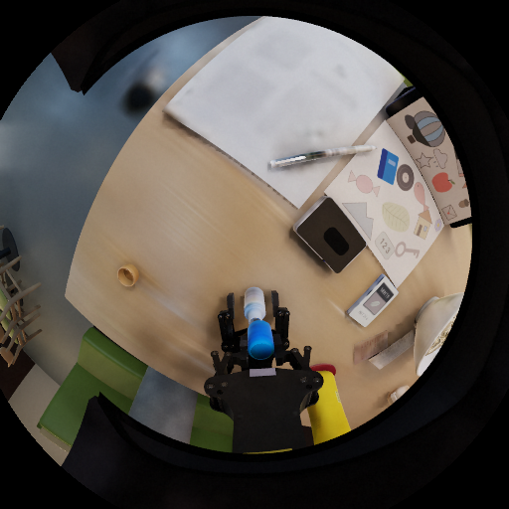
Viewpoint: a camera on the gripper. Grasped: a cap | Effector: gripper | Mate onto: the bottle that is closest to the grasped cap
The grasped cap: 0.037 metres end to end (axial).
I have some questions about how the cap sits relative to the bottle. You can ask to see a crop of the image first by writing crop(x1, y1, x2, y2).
crop(210, 290, 310, 390)
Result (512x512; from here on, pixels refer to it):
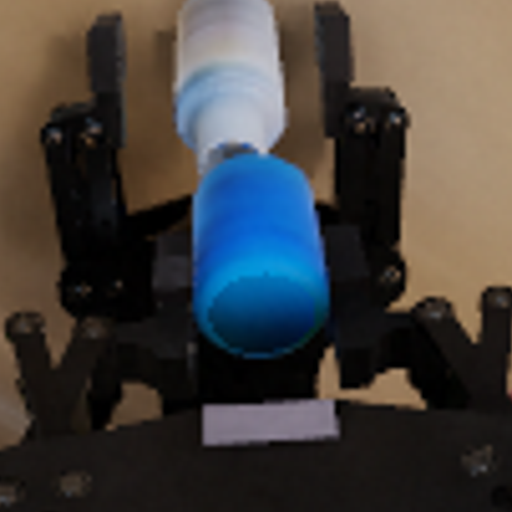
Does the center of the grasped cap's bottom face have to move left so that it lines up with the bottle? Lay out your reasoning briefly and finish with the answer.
Leading end at (253, 204), bottle at (232, 164)
Gap along the axis ≈ 8.9 mm
Pushed straight on, it lands at (251, 178)
Its miss has a component of 19.1 px right
Scale that way ≈ 4.48 px/mm
Offset = 19.1 / 4.48 = 4.3 mm
=> Yes
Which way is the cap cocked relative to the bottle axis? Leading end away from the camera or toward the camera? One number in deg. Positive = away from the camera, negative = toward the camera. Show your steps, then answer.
If it were straight, the cap would be seen about 43° from end-on
It's seen about 34° from end-on
Its back end leans 43 - 34 = 9° toward the camera, so its leading end points away from the camera
=> 9
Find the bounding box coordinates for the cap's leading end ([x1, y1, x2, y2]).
[193, 154, 313, 251]
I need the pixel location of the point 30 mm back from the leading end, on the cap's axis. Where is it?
(260, 290)
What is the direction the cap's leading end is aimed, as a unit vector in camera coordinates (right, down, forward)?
[-0.02, -0.21, 0.98]
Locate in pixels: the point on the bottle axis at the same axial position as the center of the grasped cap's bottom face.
(233, 191)
